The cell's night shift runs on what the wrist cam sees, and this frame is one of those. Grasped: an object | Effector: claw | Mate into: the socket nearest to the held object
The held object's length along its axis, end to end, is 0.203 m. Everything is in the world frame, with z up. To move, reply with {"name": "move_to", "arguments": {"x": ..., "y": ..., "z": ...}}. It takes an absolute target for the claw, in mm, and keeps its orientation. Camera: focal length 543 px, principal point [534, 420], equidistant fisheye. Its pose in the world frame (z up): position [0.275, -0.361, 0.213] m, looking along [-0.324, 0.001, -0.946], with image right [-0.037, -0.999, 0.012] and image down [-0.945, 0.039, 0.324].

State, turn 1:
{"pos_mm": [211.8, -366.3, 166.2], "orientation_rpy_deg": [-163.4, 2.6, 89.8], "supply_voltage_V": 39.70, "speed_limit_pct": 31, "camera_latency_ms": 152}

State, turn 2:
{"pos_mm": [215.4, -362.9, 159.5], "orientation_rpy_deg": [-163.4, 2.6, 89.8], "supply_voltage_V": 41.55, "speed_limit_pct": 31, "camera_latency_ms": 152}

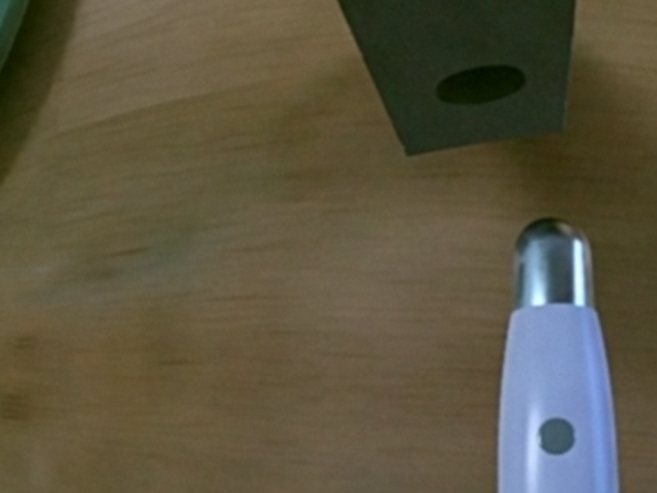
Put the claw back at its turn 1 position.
{"name": "move_to", "arguments": {"x": 211.8, "y": -366.3, "z": 166.2}}

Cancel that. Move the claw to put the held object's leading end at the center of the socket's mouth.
{"name": "move_to", "arguments": {"x": 244.6, "y": -350.8, "z": 143.4}}
